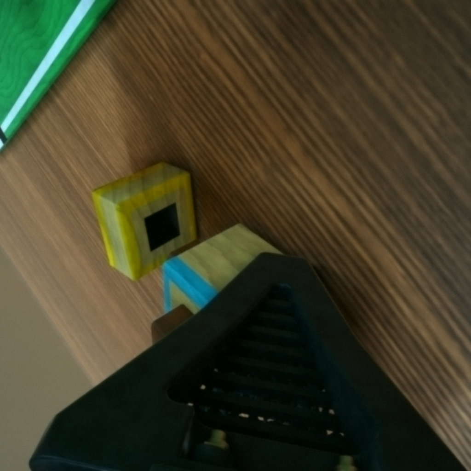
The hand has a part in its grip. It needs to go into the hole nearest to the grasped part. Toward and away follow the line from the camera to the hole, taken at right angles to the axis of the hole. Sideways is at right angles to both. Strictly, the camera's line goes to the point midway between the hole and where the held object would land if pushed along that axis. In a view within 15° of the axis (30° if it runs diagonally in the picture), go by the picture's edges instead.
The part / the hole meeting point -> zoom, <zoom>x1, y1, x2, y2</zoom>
<zoom>100, 200, 230, 330</zoom>
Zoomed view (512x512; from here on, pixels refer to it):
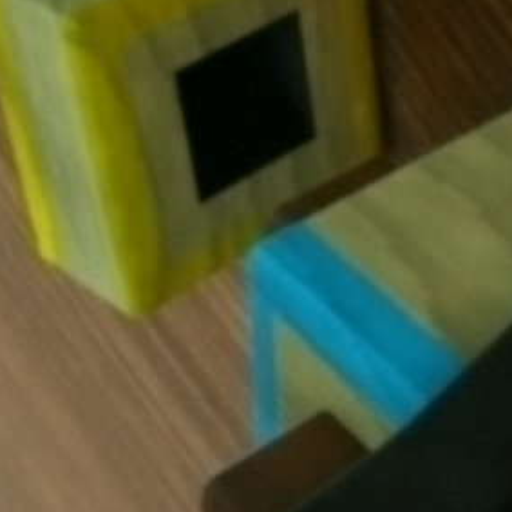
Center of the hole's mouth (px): [249, 106]
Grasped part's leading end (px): [319, 229]
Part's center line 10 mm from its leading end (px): [391, 291]
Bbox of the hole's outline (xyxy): [173, 7, 317, 206]
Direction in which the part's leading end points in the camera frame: [-0.68, -0.50, 0.53]
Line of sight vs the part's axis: 54.0°
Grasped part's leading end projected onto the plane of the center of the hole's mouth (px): [245, 186]
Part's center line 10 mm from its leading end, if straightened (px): [397, 274]
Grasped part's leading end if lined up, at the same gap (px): [325, 147]
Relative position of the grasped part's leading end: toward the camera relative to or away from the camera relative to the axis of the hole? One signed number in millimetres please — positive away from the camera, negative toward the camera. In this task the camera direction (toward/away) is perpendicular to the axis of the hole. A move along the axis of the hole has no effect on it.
4.7
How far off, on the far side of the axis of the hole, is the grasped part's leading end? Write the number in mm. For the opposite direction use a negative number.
4.7
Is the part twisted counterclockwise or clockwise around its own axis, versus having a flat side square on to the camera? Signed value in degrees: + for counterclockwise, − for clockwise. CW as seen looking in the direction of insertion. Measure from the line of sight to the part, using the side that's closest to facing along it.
-33.1
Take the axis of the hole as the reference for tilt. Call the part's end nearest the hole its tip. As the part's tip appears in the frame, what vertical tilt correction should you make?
Tip tilted down
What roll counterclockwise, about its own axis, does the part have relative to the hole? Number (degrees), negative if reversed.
-0.7
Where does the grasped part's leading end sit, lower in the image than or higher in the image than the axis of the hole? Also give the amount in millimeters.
6.5 mm lower
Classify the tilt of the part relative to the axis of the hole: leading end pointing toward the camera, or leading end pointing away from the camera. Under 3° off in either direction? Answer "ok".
Toward
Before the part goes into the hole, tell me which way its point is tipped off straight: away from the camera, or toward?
Toward
